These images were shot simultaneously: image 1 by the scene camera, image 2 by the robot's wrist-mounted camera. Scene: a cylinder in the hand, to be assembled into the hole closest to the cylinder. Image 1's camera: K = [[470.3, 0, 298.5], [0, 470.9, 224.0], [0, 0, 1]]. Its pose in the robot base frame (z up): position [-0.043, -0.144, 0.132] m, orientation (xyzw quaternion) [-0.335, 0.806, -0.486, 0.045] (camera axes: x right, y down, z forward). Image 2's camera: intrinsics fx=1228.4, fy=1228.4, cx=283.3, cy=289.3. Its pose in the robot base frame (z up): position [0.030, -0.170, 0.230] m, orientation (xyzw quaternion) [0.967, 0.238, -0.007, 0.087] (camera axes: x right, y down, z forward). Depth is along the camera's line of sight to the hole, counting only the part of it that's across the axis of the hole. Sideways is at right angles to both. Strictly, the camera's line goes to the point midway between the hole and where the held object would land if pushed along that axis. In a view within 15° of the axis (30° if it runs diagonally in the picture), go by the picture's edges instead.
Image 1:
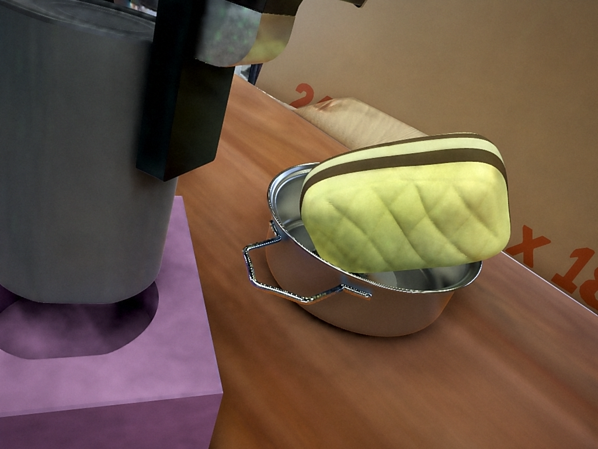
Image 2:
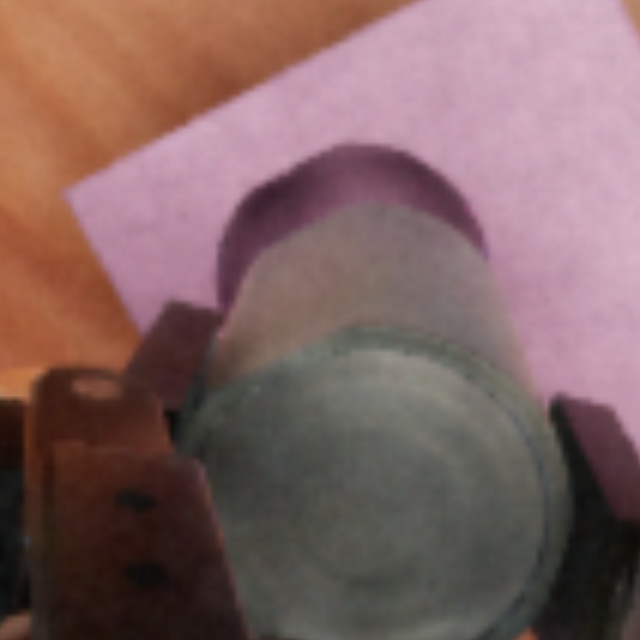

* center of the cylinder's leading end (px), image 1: [80, 257]
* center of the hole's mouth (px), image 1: [73, 296]
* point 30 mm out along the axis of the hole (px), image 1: [73, 202]
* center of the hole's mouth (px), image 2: [352, 280]
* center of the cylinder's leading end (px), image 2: [369, 335]
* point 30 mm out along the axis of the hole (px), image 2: [352, 315]
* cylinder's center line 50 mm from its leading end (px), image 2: [367, 468]
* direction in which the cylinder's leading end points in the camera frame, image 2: [0.07, -0.27, 0.96]
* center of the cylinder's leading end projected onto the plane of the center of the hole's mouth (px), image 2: [368, 327]
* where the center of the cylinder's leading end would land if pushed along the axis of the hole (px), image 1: [79, 276]
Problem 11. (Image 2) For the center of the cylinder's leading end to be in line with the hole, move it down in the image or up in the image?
up
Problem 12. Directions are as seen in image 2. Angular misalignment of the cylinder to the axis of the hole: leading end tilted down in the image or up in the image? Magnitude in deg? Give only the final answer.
up, 6°
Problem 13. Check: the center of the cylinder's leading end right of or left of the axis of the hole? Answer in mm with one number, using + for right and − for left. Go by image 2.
+3
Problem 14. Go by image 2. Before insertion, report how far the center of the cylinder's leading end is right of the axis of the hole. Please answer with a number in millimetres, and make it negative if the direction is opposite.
+3
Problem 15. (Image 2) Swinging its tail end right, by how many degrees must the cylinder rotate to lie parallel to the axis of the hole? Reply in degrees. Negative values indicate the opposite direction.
+1
